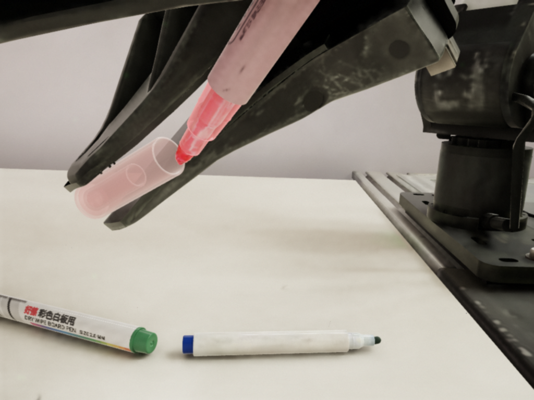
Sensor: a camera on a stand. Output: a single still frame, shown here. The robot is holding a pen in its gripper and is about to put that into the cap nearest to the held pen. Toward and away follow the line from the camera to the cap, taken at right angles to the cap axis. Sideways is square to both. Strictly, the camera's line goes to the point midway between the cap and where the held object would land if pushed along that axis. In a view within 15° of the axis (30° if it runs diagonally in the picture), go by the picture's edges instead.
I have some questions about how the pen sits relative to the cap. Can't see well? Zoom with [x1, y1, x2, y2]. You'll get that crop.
[100, 40, 310, 250]
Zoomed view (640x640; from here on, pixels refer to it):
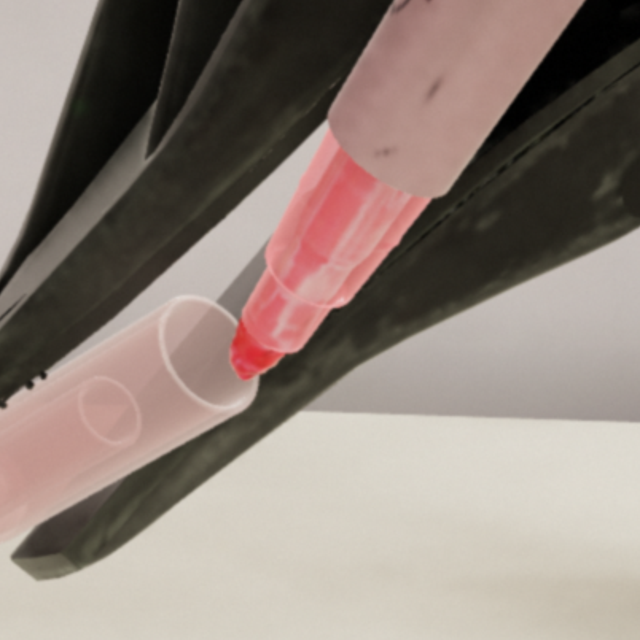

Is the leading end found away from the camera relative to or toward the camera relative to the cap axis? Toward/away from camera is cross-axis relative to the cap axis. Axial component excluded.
toward

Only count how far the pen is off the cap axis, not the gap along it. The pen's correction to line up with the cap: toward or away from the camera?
Away

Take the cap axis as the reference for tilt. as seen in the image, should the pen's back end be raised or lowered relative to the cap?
it should be lowered.
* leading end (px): [238, 374]
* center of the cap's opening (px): [210, 354]
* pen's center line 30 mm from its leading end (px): [409, 112]
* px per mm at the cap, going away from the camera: 6.9
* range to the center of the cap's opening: 14.0 cm
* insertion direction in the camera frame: [-0.77, 0.32, 0.55]
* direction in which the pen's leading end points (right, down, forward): [-0.55, 0.64, 0.54]
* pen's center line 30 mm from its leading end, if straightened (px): [494, 232]
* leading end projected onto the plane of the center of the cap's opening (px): [177, 408]
